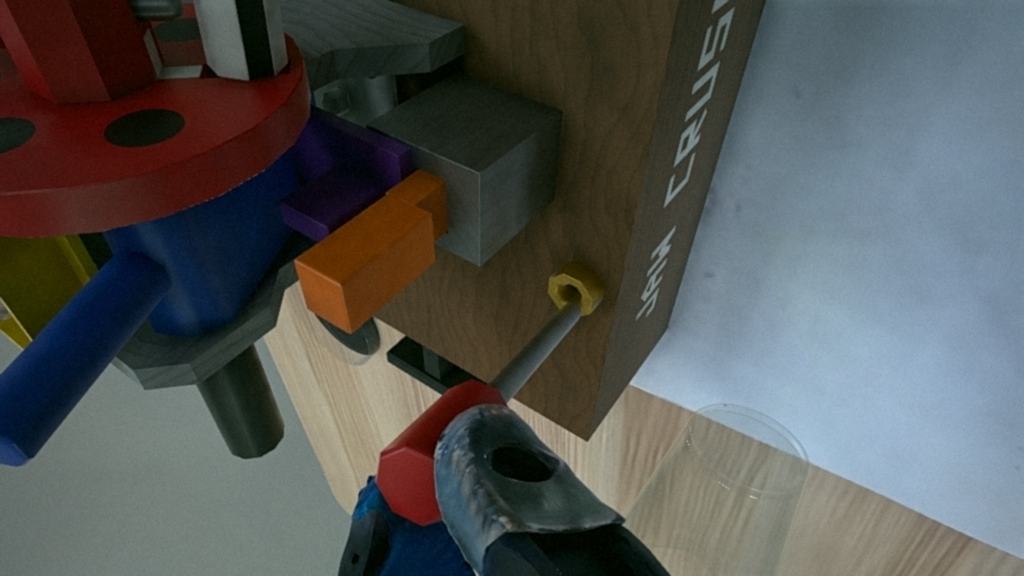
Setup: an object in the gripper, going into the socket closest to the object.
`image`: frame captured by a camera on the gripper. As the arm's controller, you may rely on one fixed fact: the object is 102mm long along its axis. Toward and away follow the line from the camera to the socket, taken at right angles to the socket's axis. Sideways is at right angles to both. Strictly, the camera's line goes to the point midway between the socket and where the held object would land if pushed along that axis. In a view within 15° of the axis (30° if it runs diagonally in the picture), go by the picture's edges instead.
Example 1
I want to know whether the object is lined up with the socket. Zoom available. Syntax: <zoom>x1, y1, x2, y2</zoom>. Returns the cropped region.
<zoom>530, 240, 650, 360</zoom>
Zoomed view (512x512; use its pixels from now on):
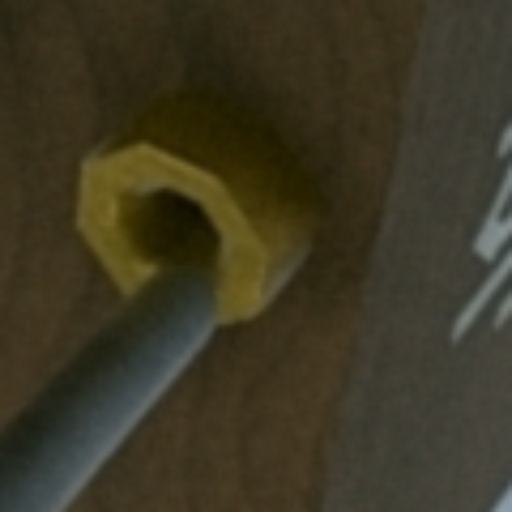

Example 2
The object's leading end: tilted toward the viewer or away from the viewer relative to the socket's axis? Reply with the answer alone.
away

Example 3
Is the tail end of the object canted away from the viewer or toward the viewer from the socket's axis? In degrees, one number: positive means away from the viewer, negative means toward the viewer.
-26

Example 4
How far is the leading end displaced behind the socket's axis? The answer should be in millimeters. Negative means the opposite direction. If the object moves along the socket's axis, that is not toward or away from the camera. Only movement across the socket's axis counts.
-2.8

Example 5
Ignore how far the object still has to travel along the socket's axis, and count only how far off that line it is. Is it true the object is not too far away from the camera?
Yes
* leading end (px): (203, 278)
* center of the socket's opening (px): (168, 239)
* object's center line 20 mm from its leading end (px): (120, 370)
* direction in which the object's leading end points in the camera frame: [0.37, -0.28, 0.89]
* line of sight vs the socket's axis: 50°
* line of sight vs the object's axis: 24°
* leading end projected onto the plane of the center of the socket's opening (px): (223, 255)
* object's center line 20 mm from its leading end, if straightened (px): (55, 446)
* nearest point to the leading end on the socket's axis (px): (147, 262)
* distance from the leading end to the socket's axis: 4.8 mm
